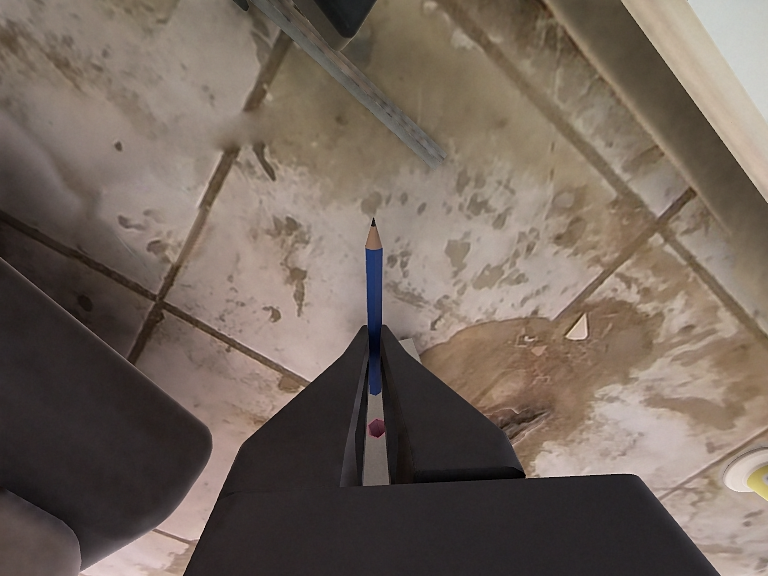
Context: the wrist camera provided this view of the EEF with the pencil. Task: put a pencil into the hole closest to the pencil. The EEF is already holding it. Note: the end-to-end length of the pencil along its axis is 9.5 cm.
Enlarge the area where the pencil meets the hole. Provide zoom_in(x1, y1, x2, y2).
zoom_in(280, 340, 420, 480)
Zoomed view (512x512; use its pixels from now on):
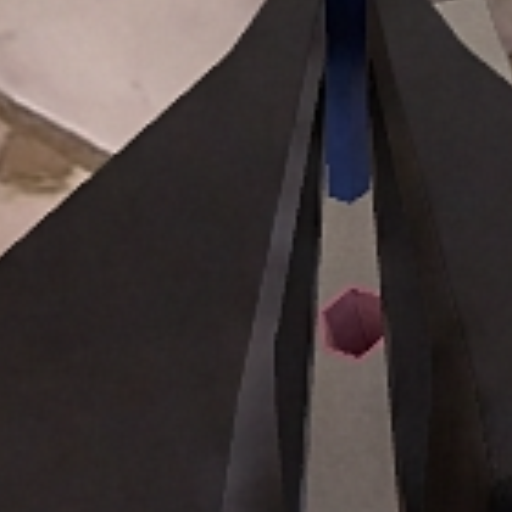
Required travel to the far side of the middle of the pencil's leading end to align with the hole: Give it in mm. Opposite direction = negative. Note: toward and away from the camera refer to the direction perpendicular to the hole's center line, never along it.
-1.2
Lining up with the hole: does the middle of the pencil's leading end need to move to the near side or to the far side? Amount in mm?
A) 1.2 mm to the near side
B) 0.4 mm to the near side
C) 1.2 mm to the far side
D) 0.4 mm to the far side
A
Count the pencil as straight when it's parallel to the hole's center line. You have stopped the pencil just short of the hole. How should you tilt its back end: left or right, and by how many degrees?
Left, 10°
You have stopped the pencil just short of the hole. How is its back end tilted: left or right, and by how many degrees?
Right, 10°
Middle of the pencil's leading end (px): (347, 183)
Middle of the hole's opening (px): (355, 321)
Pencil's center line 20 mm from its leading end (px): (346, 90)
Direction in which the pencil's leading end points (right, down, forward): [-0.01, 0.87, 0.50]
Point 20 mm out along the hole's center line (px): (334, 257)
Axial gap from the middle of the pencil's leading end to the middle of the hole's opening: 35.2 mm
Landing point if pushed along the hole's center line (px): (381, 303)
